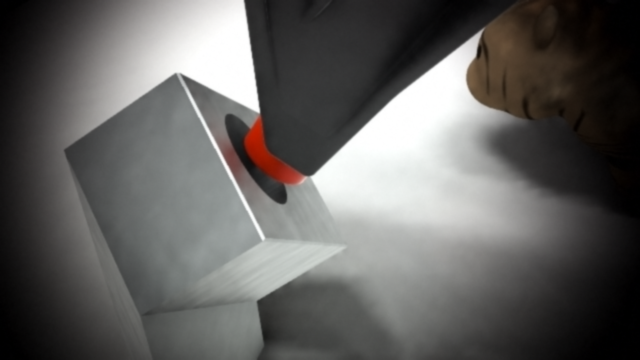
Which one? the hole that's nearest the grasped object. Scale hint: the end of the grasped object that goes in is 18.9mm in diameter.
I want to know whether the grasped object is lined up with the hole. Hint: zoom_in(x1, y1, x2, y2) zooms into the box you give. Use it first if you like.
zoom_in(130, 60, 360, 290)
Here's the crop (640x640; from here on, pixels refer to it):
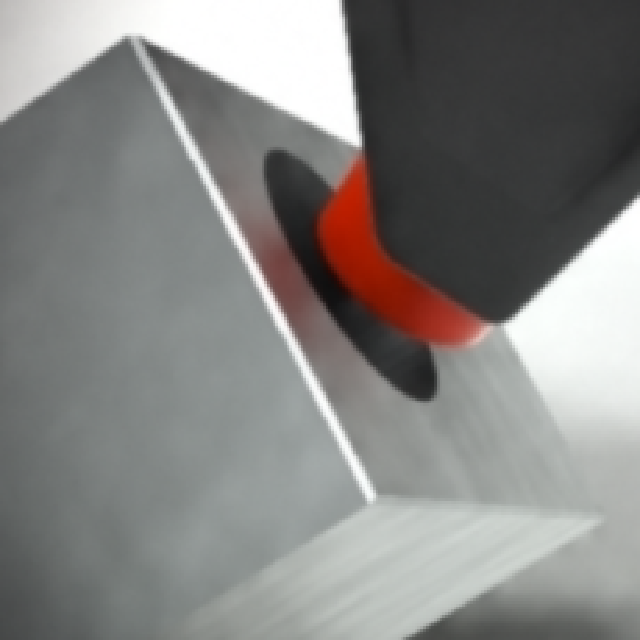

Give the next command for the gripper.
Tilt the grasped object's tail end 18° down in the image and 14° farther from the camera, pivoting on its leading end. Shift the grasped object 2.3 mm up in the image. Then slide it straight in.
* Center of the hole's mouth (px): [353, 274]
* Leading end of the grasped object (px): [401, 277]
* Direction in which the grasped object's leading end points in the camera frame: [-0.58, 0.69, 0.43]
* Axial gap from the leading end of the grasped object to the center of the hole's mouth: 3.7 mm
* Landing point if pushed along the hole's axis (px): [365, 300]
